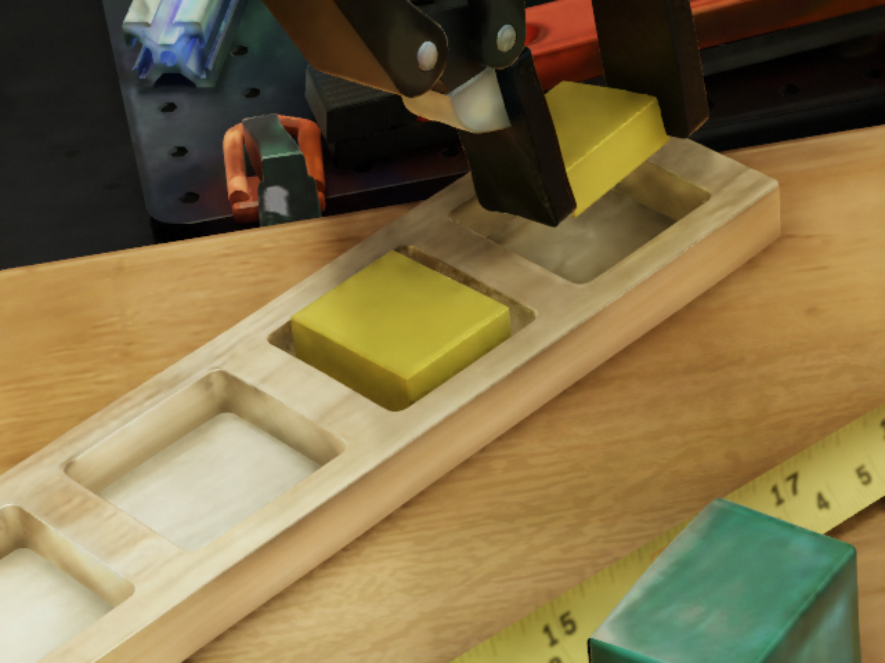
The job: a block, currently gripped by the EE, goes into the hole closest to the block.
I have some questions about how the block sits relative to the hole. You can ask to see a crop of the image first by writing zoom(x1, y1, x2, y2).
zoom(380, 0, 860, 480)
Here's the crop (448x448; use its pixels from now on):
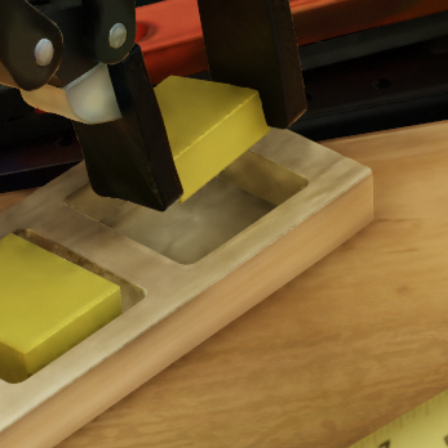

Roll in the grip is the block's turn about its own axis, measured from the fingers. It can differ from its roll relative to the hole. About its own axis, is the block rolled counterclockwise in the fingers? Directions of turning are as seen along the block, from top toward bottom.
yes

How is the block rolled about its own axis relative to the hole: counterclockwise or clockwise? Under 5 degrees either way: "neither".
counterclockwise

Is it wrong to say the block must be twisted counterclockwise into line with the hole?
Yes

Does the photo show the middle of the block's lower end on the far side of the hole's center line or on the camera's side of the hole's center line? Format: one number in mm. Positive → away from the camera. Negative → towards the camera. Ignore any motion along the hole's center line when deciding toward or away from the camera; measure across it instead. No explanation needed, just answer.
-0.1

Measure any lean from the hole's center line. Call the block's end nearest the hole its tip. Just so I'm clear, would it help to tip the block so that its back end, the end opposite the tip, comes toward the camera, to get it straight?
Yes

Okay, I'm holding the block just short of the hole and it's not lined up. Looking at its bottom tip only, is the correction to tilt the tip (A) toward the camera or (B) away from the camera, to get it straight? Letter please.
B

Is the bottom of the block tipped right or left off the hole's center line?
right

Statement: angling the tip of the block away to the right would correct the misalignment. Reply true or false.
false

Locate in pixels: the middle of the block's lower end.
[181, 158]

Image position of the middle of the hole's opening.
[186, 192]

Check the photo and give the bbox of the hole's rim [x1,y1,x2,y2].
[59, 121, 314, 267]

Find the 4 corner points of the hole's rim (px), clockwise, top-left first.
[59, 202], [184, 121], [314, 181], [188, 267]

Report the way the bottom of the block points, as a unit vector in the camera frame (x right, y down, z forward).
[0.25, 0.84, 0.48]

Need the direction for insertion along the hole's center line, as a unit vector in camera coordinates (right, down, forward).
[0.10, 0.80, 0.60]

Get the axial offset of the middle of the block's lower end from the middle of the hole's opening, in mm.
8.8 mm

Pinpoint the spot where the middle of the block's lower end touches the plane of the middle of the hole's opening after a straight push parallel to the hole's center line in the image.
[184, 192]

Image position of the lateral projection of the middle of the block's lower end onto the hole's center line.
[183, 158]

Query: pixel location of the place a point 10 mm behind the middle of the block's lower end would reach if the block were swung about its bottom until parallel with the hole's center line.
[178, 119]
